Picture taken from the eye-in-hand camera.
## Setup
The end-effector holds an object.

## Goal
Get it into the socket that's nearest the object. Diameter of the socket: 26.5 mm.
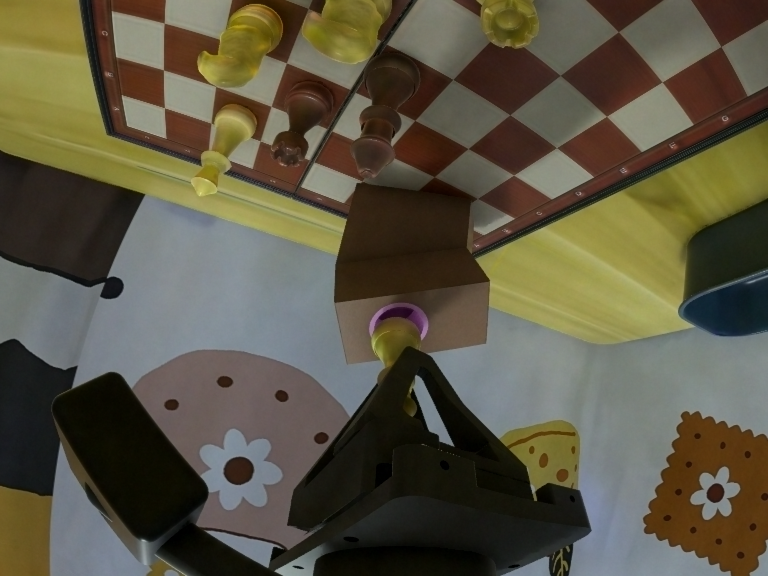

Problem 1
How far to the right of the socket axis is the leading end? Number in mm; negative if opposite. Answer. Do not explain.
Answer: -2.2

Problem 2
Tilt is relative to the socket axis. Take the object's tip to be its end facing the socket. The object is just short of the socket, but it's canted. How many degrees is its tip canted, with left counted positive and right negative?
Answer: -7°

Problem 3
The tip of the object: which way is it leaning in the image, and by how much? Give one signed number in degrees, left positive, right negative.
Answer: -7°
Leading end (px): (396, 335)
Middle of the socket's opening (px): (399, 327)
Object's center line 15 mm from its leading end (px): (396, 353)
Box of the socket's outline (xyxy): [374, 307, 423, 347]
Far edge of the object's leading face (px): (400, 353)
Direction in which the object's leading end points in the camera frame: [0.03, -0.51, 0.86]
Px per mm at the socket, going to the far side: 1.5
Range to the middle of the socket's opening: 20.0 cm
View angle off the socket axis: 36°
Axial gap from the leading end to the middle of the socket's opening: 2.9 mm
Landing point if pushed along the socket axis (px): (395, 332)
